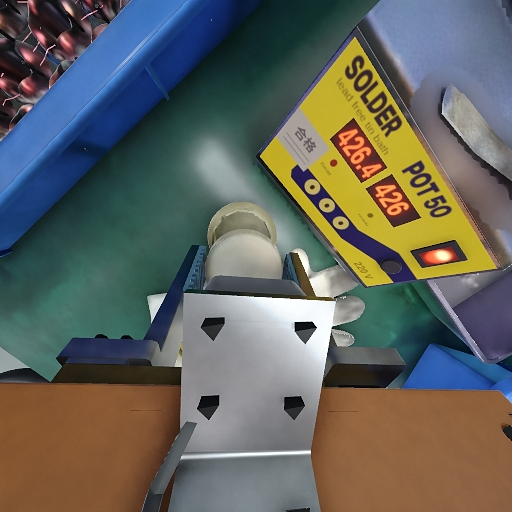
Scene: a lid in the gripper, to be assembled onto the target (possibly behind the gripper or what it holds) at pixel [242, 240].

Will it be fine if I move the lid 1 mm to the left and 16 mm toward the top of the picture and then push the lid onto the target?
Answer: Not yet. Tilt the lid's back end 5° toward the top of the picture, pivoting on its leading end. Then make that move, and push it straight on.

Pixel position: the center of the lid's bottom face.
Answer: [244, 264]

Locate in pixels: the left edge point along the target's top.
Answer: [211, 240]

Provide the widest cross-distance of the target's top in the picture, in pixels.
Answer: 61 px

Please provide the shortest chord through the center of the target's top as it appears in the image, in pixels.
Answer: 59 px

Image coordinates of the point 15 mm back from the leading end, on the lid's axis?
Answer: [244, 272]

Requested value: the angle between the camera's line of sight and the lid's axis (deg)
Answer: 20°

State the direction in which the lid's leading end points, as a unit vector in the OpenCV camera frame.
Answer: [-0.07, -0.31, 0.95]

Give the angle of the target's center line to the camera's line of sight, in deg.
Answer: 9°

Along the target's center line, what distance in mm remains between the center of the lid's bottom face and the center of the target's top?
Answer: Hard to tell when looking along the axis: roughly 0 to 12 mm. A look from the side would settle it.

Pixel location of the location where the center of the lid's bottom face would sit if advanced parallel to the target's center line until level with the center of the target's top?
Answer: [244, 261]

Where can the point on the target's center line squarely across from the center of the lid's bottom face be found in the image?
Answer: [242, 242]

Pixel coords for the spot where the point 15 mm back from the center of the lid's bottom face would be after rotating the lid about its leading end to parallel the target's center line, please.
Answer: [244, 270]
